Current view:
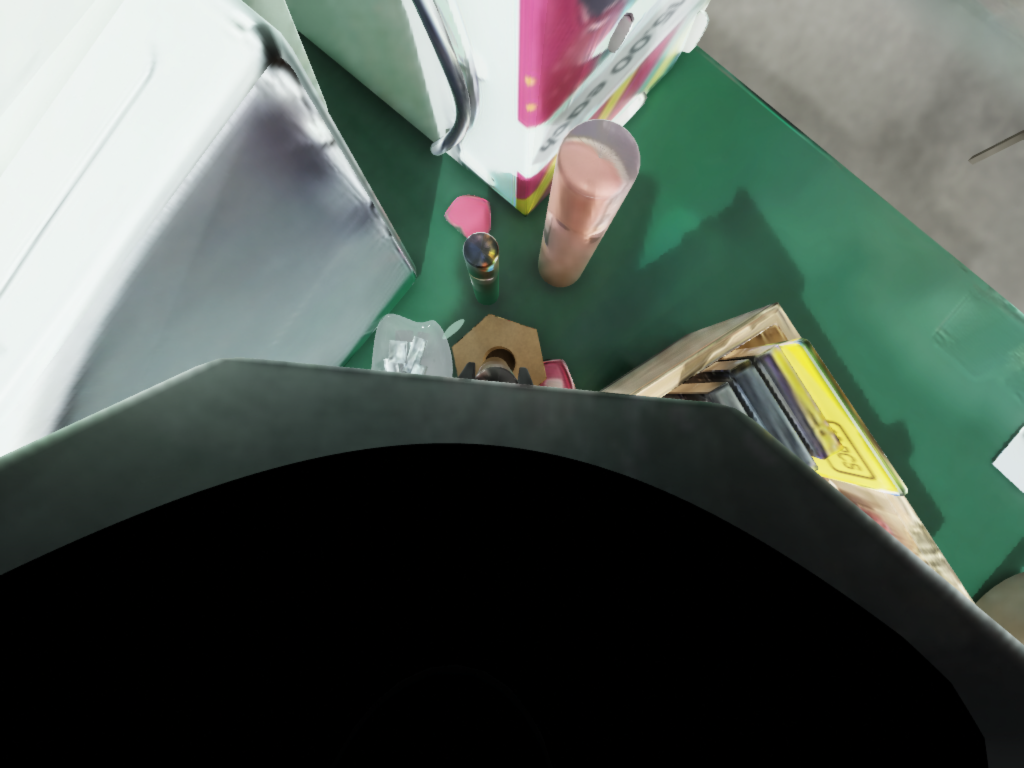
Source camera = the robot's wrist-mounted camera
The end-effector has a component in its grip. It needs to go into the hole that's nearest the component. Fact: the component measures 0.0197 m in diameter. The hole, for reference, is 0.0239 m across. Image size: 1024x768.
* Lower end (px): (494, 371)
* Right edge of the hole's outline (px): (515, 362)
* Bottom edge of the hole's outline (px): (498, 379)
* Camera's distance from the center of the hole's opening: 25.5 cm
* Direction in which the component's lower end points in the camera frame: [-0.05, -0.12, 0.99]
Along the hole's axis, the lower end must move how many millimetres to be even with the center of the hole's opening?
Can't tell exactly when looking along the axis: about 0 to 18 mm. A side view would settle it.
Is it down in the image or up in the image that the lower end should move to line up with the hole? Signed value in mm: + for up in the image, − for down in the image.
7
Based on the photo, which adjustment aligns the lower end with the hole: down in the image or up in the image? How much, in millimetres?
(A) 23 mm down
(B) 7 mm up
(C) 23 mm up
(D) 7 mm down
B
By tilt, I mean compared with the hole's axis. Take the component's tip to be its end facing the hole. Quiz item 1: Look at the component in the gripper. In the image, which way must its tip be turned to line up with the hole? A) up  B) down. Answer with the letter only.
B
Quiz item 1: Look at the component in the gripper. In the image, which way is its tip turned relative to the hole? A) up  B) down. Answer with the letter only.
A
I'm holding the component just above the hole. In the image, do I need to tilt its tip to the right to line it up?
Yes
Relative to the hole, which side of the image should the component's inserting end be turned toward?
Right
